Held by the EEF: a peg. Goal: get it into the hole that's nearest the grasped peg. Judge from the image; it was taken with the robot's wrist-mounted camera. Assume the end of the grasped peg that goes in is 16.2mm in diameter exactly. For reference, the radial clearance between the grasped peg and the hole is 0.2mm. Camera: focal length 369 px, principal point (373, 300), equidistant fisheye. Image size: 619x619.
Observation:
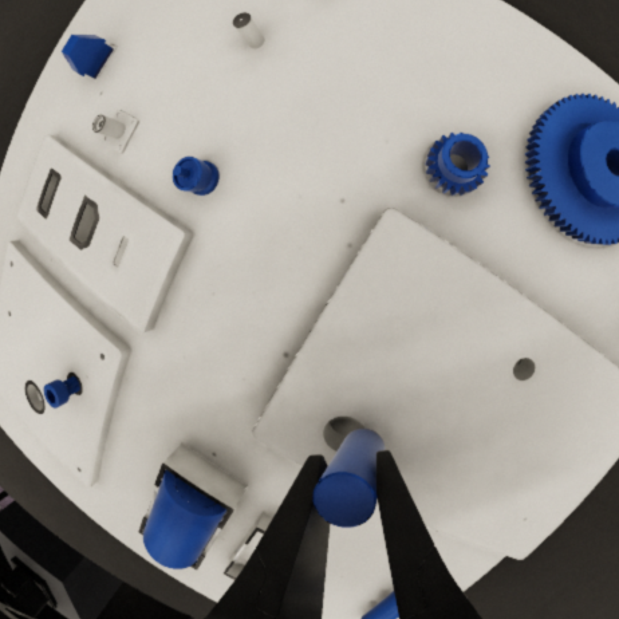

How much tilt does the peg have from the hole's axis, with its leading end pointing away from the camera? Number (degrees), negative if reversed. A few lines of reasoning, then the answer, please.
If it were straight, the peg would be seen about 32° from end-on
It's seen about 17° from end-on
Its tail end leans 32 - 17 = 15° nearer to the camera, so its leading end points further from the camera
=> 15
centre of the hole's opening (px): (344, 435)
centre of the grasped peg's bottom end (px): (363, 448)
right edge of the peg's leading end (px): (385, 451)
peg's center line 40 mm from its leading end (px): (349, 486)
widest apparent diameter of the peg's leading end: 43 px
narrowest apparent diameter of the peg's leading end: 39 px
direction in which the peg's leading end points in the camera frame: [0.08, 0.12, 0.99]
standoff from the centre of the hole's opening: 4.6 mm
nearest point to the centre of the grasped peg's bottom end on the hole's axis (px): (343, 441)
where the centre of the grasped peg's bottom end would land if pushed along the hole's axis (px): (364, 442)
